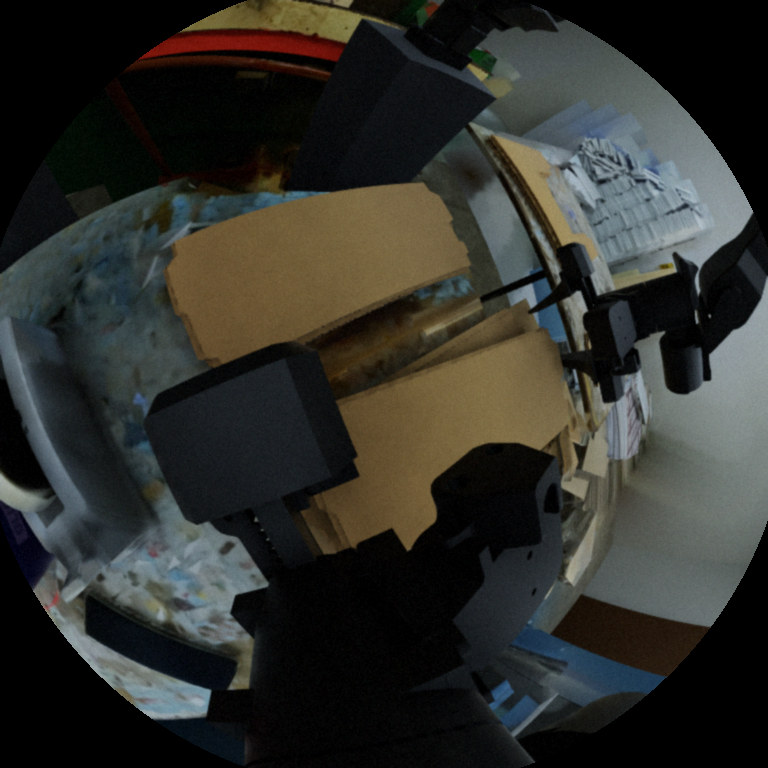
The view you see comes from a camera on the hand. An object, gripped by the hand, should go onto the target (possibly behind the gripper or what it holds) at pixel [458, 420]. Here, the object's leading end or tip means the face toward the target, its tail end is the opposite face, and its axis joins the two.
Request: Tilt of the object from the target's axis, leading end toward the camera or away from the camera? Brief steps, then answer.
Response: If it were straight, the object would be seen about 47° from end-on
It's seen about 45° from end-on
Its tail end leans 47 - 45 = 2° toward the camera, so its leading end points away from the camera
Final answer: Away
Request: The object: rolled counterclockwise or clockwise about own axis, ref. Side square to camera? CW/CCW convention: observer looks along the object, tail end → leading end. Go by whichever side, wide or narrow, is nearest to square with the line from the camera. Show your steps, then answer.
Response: Across its leading end, its midline runs from (463,355) to (496,480)
Square to the camera, that would run from (483,354) to (477,488)
So it's rolled about 23° counterclockwise
Final answer: Counterclockwise
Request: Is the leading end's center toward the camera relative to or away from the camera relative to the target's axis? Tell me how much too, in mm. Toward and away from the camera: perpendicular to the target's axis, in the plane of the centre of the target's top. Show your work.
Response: Leading end at (482,421), target at (458,420)
Gap along the axis ≈ 20.7 mm
Pushed straight on, it lands at (466,421)
Its miss has a component of 7.9 px away from the camera
Scale that way ≈ 0.79 px/mm
Offset = 7.9 / 0.79 = 10.0 mm
Final answer: Away, 10.0 mm
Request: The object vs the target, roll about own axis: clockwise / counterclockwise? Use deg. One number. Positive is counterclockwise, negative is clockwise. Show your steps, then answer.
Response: Across its leading end, its midline runs from (463,355) to (496,480)
Matched to the target, that would run from (455,359) to (503,474)
So it's rolled about 10° clockwise
Final answer: -10
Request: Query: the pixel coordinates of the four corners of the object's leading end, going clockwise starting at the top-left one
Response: (283,419), (546,325), (567,418), (349,571)
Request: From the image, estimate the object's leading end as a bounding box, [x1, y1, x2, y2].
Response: [283, 325, 567, 571]
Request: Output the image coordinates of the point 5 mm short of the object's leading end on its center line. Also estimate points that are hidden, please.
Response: (486,421)
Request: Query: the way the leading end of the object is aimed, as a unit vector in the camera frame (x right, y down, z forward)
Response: [-0.43, 0.08, 0.90]
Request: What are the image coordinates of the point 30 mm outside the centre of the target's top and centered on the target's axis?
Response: (482,421)
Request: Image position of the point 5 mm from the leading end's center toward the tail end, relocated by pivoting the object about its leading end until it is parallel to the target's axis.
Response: (486,421)
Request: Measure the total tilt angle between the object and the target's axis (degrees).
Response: 2°
